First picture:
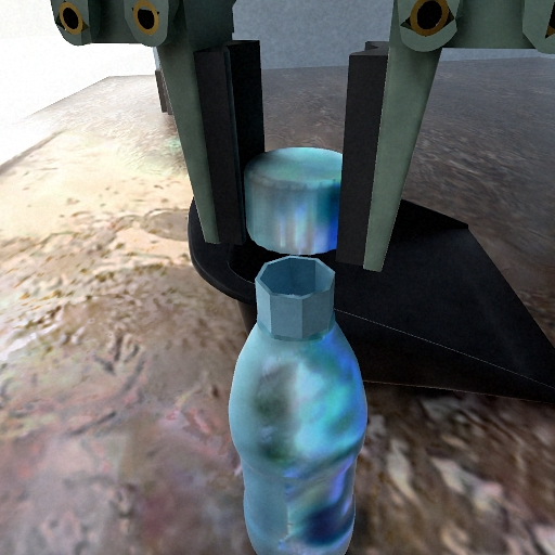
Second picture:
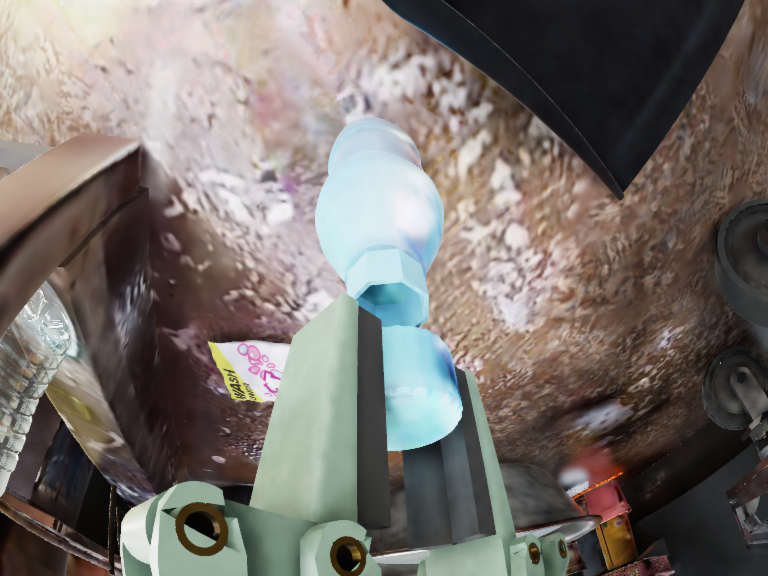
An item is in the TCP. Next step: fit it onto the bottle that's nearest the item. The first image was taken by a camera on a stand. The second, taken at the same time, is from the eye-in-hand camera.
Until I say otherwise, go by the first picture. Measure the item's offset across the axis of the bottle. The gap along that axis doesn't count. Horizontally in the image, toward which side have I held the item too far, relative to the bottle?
The right.
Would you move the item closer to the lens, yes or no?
No
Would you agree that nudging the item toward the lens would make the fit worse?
Yes
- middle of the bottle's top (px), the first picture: (295, 275)
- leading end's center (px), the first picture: (300, 228)
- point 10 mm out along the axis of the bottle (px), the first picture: (295, 249)
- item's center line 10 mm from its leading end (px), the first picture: (300, 196)
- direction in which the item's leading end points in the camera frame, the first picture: [0.02, 0.82, 0.57]
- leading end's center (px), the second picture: (394, 364)
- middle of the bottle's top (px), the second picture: (388, 311)
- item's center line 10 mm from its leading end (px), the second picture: (397, 394)
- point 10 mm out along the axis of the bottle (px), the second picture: (391, 335)
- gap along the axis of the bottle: 18.7 mm
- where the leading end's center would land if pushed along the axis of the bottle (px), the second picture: (389, 318)
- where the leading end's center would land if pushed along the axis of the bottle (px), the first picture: (300, 279)
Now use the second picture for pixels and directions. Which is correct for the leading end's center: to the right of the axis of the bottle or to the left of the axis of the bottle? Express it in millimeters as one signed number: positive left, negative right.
0.0
